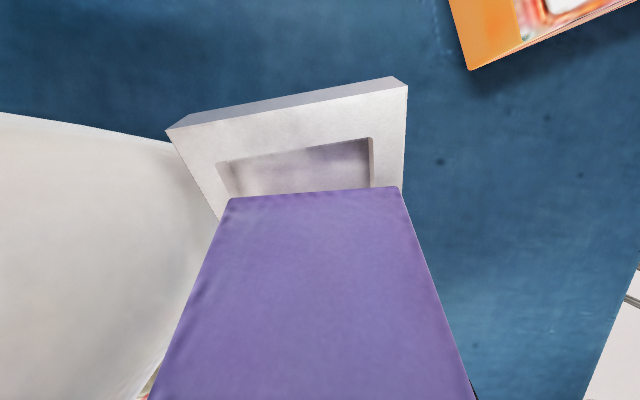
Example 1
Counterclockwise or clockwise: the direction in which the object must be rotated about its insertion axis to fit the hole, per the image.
counterclockwise
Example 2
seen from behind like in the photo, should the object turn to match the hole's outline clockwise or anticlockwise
anticlockwise
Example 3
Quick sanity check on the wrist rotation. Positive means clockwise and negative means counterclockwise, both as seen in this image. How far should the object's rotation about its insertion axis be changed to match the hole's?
-4.6°
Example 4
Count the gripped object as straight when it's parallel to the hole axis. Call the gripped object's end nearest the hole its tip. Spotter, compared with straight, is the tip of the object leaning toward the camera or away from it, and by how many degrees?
Toward the camera, 7.0°
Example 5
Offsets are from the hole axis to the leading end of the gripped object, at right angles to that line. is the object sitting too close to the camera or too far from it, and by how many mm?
too far from the camera, 9.9 mm
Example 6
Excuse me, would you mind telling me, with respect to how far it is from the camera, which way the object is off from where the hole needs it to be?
Too far from the camera
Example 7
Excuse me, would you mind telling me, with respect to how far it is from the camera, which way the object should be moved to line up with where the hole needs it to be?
Nearer the camera
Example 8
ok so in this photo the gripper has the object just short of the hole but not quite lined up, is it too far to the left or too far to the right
too far to the right
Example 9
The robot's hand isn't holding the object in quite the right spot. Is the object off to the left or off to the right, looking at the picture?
It's off to the right.
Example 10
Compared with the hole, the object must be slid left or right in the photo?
Left
